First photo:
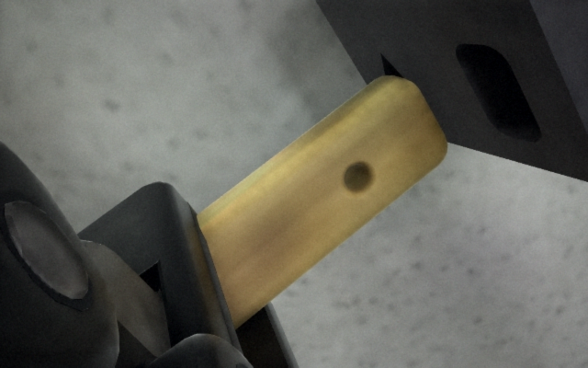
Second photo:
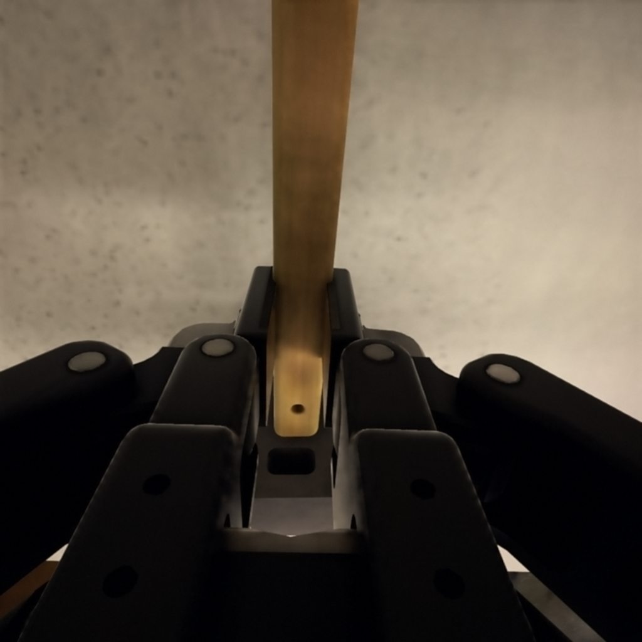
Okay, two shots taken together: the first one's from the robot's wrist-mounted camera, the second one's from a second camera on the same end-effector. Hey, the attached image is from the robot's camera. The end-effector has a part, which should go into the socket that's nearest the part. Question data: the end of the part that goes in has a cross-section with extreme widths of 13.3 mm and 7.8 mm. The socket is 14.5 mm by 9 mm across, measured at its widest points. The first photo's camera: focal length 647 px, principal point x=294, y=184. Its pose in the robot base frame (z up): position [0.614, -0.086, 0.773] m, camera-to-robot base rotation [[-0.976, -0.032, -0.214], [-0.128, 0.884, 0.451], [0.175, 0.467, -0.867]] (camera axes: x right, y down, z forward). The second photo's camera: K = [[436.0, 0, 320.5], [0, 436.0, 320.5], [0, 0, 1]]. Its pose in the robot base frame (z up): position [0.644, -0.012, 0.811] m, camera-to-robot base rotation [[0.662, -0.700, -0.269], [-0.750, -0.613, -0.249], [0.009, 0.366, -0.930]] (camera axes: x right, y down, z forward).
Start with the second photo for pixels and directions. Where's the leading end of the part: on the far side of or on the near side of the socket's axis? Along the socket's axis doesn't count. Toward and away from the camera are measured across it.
Far side
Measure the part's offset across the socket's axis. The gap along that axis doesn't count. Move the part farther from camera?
No
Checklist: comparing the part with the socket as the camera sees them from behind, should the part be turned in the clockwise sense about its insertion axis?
Yes
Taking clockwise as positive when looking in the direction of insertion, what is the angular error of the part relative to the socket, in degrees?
-2°
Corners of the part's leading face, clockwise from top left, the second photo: x=275, y=420, x=315, y=420, x=316, y=438, x=275, y=439
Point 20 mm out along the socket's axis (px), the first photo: x=379, y=204
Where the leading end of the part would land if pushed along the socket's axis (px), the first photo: x=456, y=80
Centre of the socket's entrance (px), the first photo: x=498, y=93
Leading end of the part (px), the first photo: x=424, y=109
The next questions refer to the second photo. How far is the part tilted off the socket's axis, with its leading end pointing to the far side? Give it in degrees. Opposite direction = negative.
-6
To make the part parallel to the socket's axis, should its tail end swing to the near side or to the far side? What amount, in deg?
Near side, 6°
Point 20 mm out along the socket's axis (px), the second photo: x=291, y=420
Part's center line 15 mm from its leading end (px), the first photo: x=331, y=181
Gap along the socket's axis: 0.59 cm
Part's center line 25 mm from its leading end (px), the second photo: x=298, y=367
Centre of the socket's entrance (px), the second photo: x=291, y=460
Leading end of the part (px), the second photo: x=295, y=429
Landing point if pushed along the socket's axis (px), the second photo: x=295, y=440
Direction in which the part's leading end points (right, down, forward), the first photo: [0.79, -0.61, 0.10]
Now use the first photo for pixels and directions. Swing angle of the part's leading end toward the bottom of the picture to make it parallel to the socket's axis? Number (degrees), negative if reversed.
-4
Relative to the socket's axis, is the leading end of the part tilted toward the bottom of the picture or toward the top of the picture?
Down
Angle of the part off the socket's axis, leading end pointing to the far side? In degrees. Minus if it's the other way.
-4
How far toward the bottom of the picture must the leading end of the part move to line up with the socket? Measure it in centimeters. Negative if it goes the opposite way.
+0.47
